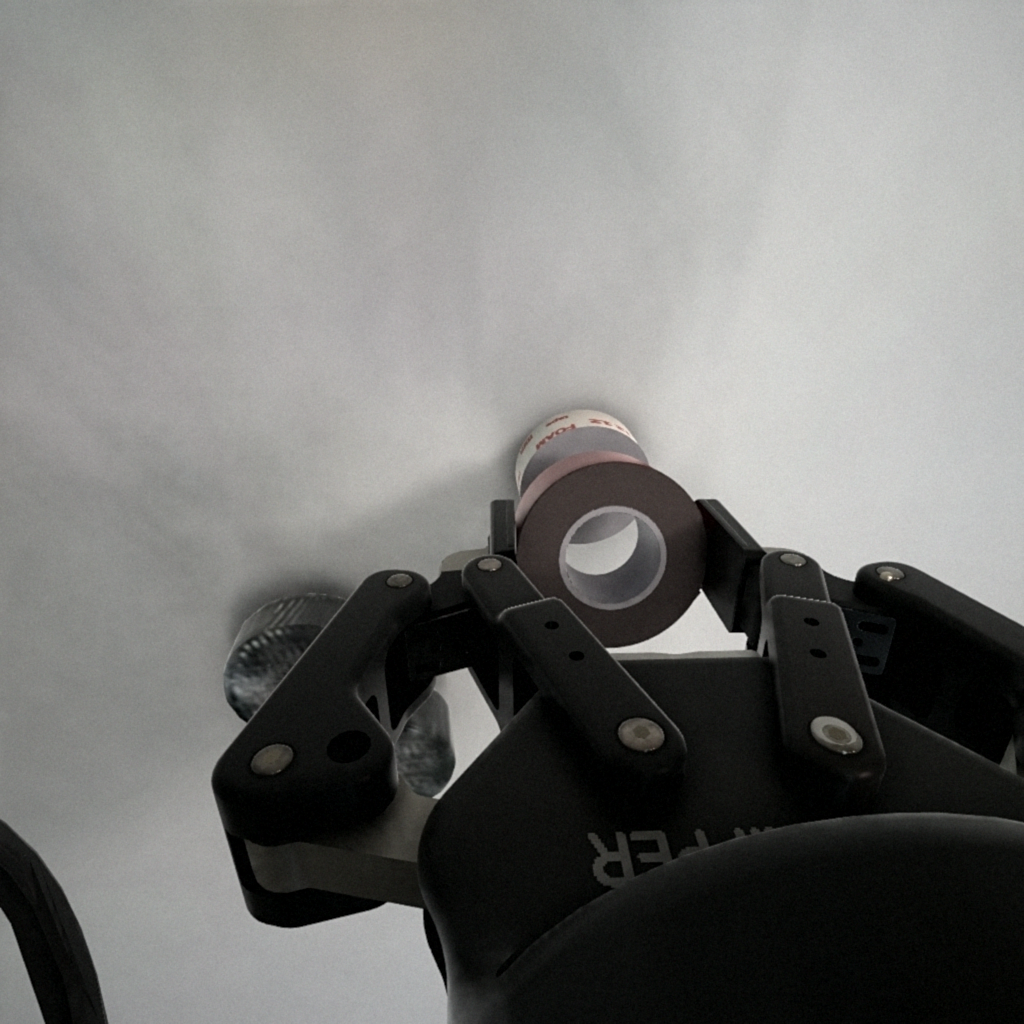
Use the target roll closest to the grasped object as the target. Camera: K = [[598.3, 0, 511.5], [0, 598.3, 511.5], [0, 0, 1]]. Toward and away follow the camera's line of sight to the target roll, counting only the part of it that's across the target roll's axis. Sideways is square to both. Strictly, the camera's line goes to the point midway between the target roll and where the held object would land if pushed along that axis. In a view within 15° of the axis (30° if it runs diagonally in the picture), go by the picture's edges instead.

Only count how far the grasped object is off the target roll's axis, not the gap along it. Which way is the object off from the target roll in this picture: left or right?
left

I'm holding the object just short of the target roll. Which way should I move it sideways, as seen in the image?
Right.

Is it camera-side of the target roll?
No.

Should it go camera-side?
Yes.

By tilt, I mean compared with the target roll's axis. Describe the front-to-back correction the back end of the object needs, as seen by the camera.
Leaning away from the camera

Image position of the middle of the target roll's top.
[585, 488]

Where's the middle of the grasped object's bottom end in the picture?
[597, 535]

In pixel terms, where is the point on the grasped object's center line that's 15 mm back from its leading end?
[606, 548]

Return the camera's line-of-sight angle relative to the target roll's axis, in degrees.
30

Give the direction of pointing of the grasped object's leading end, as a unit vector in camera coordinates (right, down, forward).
[-0.03, -0.21, 0.98]

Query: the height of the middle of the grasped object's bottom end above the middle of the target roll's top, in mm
25.4

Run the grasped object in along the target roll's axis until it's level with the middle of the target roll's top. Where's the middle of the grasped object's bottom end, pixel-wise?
[581, 497]
